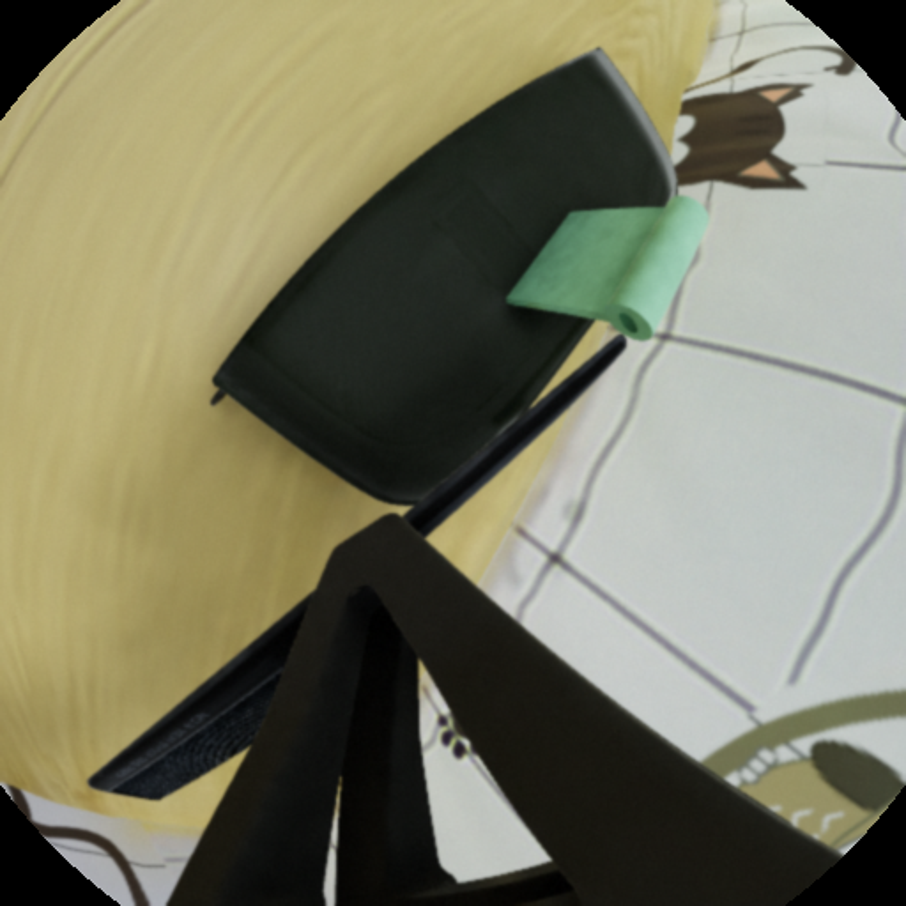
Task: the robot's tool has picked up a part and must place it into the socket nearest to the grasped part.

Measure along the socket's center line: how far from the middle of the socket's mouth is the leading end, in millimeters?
7 mm
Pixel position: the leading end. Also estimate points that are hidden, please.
[624, 339]
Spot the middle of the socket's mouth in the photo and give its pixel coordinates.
[628, 323]
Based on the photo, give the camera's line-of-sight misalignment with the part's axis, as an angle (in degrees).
50.7°
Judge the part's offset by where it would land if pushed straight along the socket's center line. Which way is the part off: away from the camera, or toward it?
toward
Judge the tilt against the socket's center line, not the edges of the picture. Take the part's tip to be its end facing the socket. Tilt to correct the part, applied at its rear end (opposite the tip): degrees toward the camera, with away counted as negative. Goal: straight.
-12.8°
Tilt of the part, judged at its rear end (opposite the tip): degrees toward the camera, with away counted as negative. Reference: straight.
12.8°
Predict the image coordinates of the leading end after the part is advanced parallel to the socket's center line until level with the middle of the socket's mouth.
[637, 317]
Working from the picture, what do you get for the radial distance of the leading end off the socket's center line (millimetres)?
5 mm
